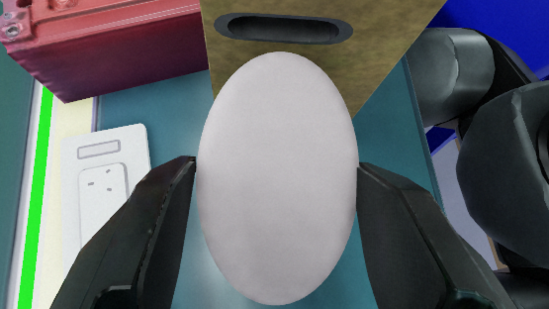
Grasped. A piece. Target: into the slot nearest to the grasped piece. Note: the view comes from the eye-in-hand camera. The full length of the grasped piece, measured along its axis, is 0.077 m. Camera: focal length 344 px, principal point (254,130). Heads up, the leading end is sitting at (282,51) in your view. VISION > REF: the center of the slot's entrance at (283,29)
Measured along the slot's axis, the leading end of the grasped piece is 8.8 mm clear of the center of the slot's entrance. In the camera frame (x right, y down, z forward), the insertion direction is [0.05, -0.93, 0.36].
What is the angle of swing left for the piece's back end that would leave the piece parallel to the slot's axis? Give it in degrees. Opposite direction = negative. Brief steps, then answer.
Leading end at (282,51)
50 mm back along its center line: (276,210)
If it were straight, that would be at (278,209)
The difference has a component of 2.4 px left
At about 3.5 px/mm, that's 2.4 / 3.5 = 0.7 mm
Its back end leans asin(0.7 / 50) = 1° that way, so its leading end points right
Final answer: -1
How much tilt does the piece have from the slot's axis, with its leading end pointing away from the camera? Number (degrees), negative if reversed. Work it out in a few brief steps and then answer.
If it were straight, the piece would be seen about 56° from end-on
It's seen about 69° from end-on
Its back end leans 69 - 56 = 13° away from the camera, so its leading end points toward the camera
Final answer: -13
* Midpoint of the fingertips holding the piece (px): (277,164)
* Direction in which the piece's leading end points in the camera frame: [0.05, -0.99, 0.14]
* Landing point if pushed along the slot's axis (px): (283,29)
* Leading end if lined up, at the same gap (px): (282,52)
